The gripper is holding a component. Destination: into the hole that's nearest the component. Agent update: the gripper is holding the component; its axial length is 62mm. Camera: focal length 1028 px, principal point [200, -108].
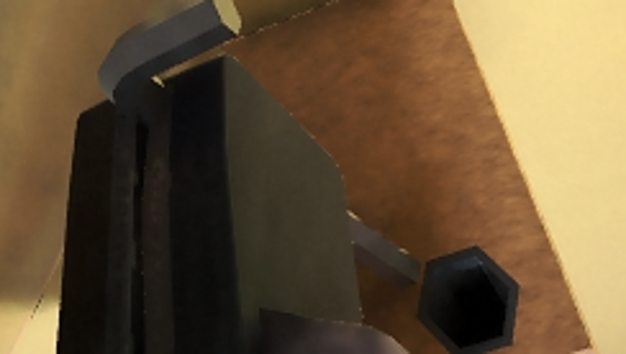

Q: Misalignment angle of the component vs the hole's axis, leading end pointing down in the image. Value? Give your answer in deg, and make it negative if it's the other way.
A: -2
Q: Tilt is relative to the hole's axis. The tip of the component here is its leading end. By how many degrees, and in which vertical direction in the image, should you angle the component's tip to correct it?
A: 2° down
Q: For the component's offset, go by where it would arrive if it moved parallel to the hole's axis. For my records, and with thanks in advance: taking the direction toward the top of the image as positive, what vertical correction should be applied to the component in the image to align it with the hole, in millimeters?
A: -4.0 mm
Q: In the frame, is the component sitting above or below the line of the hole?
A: Above
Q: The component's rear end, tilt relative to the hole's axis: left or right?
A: left
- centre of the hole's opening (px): [467, 301]
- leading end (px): [404, 270]
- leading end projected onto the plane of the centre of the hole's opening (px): [408, 275]
